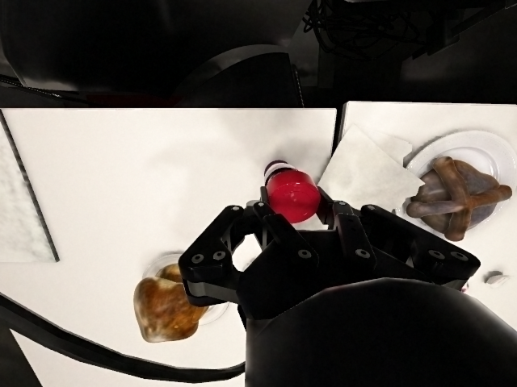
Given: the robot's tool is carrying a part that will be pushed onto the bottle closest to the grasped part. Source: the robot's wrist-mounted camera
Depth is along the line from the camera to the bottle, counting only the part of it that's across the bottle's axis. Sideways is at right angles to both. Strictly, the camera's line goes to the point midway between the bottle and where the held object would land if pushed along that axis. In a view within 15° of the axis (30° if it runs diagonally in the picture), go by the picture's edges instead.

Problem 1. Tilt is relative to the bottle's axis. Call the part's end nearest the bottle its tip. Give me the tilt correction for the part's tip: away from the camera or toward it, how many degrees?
Away from the camera, 20°
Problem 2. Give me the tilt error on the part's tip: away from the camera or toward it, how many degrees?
Toward the camera, 20°
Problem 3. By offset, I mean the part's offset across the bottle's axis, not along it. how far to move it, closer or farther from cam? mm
farther, 2 mm
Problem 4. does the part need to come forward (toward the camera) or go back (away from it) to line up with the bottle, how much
back, 2 mm
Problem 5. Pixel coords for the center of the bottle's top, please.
[286, 190]
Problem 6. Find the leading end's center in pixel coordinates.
[289, 192]
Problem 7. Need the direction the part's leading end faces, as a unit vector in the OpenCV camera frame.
[-0.03, -0.60, 0.80]
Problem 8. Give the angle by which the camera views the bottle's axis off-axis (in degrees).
16
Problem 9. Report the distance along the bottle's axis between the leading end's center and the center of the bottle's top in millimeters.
Can't tell exactly at this size: probably 3 to 23 mm. A closer look would settle it.
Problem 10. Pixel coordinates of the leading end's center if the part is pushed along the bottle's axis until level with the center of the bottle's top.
[287, 187]
